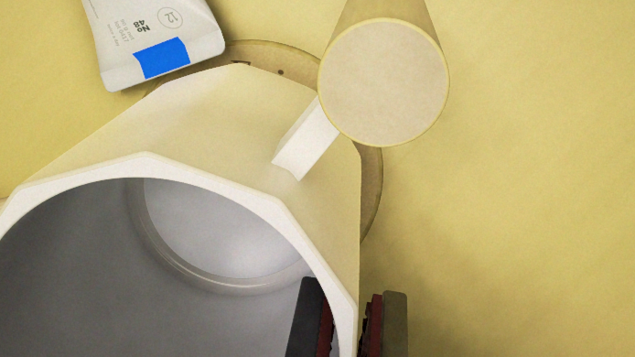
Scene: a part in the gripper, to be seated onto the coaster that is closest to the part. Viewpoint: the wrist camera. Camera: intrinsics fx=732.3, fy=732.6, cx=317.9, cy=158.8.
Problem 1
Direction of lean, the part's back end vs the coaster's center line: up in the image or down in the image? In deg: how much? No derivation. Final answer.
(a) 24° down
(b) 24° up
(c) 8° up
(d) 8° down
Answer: d
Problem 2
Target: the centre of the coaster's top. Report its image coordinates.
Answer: [251, 173]
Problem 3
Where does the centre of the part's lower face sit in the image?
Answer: [239, 187]
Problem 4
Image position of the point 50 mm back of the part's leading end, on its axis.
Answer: [209, 246]
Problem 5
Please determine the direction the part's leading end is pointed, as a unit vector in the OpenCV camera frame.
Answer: [0.06, -0.28, 0.96]
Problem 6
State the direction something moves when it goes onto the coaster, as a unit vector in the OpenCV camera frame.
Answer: [0.05, -0.15, 0.99]
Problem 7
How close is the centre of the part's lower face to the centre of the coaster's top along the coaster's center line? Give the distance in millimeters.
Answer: Can't tell exactly when looking along the axis: probably 25 to 54 mm. A side view would settle it.
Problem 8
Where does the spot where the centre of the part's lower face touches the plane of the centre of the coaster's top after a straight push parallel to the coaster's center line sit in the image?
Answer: [252, 172]
